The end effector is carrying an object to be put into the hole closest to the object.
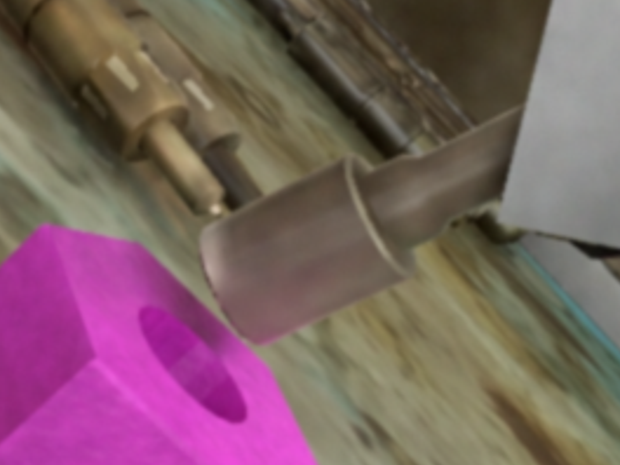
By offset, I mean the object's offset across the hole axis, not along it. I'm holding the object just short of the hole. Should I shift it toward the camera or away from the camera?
I should shift it toward the camera.
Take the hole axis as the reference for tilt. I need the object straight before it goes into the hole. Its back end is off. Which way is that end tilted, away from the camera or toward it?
Toward the camera.
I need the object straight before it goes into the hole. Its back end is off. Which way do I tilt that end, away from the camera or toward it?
Away from the camera.
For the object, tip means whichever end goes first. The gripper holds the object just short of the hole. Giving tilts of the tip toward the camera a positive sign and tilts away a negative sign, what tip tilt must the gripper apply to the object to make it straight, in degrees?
+5°
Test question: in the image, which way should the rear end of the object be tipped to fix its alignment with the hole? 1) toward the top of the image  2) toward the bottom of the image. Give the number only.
1
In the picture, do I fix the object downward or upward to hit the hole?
Fix it downward in the picture.
